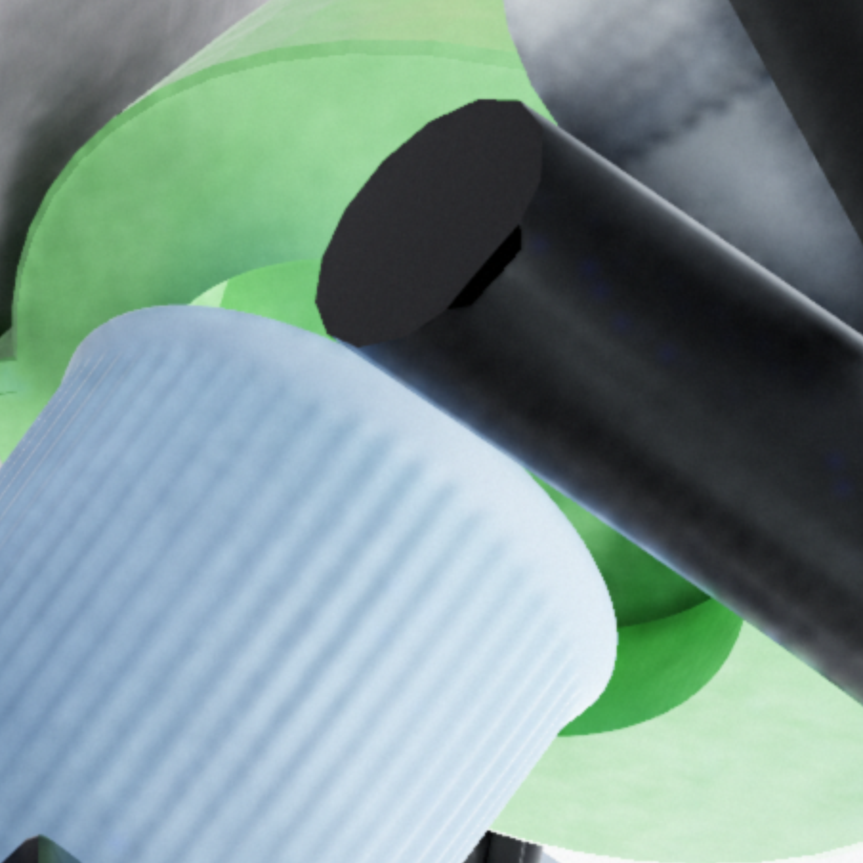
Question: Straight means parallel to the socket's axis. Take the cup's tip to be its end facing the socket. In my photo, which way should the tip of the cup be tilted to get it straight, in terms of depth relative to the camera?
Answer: Away from the camera

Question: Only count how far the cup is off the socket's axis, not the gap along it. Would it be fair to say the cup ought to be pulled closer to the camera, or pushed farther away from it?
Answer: pushed

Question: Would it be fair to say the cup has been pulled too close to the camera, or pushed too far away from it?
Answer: pulled

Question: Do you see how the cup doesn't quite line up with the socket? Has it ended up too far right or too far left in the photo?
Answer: It's ended up too far left.

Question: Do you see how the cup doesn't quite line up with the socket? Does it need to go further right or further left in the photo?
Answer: It needs to go further right.
